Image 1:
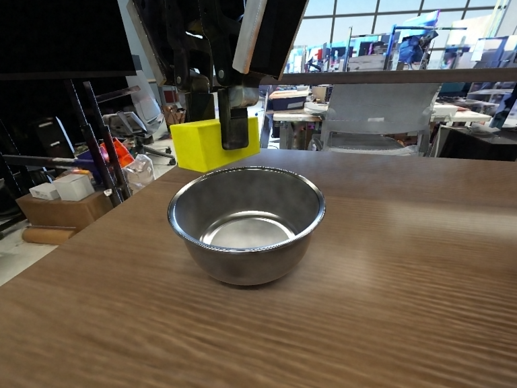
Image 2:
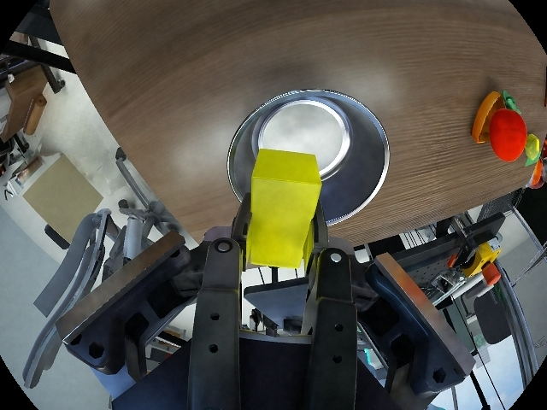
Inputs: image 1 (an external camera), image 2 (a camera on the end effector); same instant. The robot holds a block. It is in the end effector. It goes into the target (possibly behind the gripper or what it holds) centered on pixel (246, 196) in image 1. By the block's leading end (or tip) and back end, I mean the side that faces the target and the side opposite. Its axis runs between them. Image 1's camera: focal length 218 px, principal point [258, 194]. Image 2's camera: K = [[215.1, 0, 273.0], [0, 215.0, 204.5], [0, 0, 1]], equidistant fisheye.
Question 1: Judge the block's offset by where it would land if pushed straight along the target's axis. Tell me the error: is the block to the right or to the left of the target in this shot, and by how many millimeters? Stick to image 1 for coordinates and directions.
To the left, 16.3 millimeters
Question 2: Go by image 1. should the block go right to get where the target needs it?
yes
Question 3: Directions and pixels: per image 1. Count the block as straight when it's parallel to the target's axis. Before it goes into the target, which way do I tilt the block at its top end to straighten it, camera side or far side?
Camera side
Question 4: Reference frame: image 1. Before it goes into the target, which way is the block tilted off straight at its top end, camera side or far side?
Far side
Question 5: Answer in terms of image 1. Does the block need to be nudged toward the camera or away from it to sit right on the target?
Toward it
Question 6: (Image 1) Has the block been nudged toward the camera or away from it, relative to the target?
Away from it
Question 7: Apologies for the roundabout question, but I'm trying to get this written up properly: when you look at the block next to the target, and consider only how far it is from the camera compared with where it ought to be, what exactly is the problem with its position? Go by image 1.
It's too far from the camera
